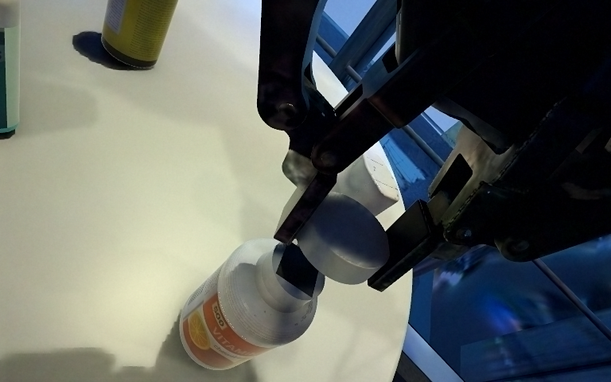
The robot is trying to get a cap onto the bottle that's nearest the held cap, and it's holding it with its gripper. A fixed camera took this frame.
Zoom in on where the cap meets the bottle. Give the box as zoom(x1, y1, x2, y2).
zoom(220, 190, 380, 350)
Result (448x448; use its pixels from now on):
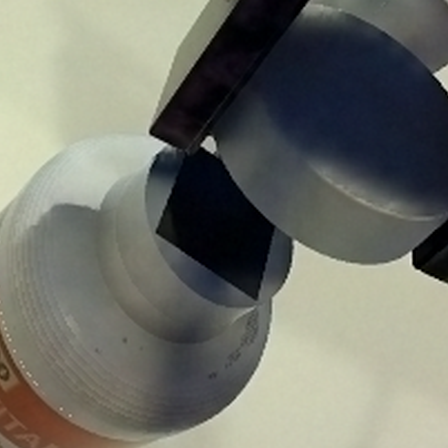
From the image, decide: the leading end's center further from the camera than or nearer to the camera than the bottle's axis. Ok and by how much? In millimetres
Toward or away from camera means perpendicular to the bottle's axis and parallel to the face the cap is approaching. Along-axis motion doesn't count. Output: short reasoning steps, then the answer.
Leading end at [323, 147], bottle at [222, 216]
Gap along the axis ≈ 25.1 mm
Pushed straight on, it lands at [229, 213]
Its miss has a component of 7.4 px further from the camera
Scale that way ≈ 4.21 px/mm
Offset = 7.4 / 4.21 = 1.8 mm
=> Further, 1.8 mm
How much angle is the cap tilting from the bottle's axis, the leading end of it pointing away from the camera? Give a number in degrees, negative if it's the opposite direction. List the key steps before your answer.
Leading end at [323, 147]
10 mm back along its center line: [358, 107]
If it were straight, that would be at [367, 116]
The difference has a component of 1.0 px nearer to the camera
At about 3.77 px/mm, that's 1.0 / 3.77 = 0.3 mm
Its tail end leans asin(0.3 / 10) = 2° that way, so its leading end points further from the camera
=> 2
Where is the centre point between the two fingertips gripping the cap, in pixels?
[306, 169]
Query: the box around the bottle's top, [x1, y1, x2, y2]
[146, 134, 292, 309]
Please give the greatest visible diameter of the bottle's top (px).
185 px
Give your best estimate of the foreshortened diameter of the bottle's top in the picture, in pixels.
132 px
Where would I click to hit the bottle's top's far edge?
[273, 181]
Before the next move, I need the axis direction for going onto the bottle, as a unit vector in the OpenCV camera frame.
[-0.59, 0.56, 0.58]
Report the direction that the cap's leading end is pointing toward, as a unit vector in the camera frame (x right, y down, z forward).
[-0.46, 0.69, 0.56]
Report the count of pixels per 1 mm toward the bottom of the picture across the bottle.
6.0
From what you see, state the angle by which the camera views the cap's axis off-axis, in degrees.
52 deg
